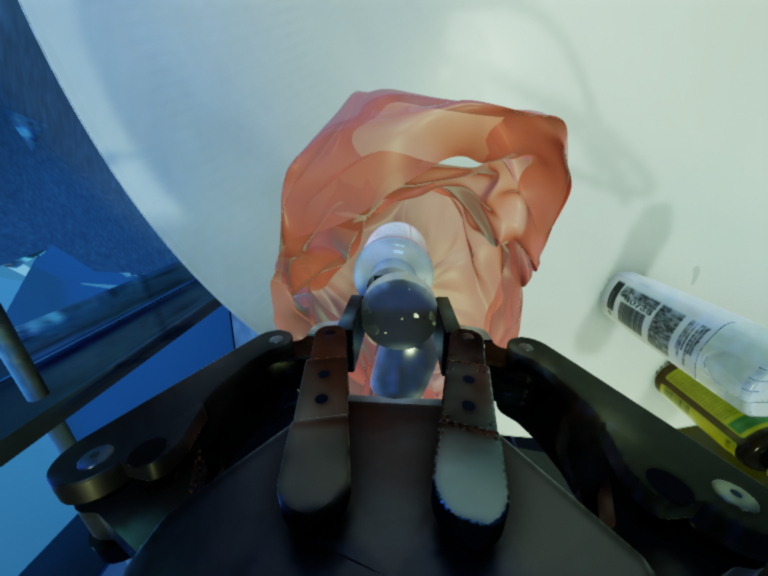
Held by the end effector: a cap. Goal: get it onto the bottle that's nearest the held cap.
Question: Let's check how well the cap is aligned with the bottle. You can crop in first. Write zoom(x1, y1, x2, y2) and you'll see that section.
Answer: zoom(350, 260, 460, 370)
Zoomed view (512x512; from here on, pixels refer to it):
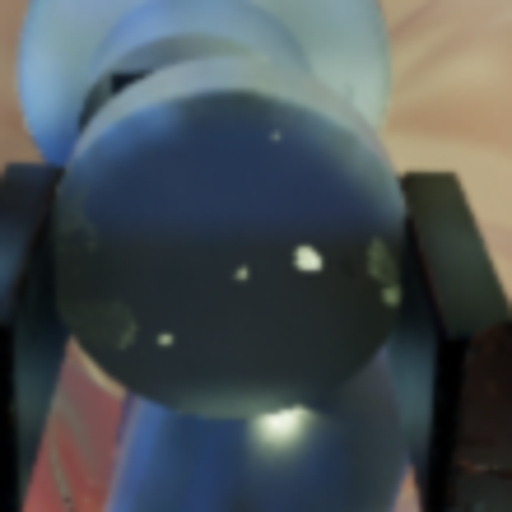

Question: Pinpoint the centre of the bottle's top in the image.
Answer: (195, 146)

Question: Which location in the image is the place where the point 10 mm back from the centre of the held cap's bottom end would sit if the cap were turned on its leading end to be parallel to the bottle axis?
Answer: (226, 263)

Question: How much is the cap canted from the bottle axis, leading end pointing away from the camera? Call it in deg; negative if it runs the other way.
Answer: 2.8

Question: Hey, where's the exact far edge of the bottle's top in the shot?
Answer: (187, 251)

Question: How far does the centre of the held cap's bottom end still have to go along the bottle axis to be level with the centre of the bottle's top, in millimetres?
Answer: 20.3 mm

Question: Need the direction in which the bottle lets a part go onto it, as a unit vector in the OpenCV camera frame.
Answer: [0.07, -0.40, 0.91]

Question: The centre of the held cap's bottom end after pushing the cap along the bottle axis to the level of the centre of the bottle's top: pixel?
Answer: (232, 148)

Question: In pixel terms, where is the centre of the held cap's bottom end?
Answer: (228, 220)
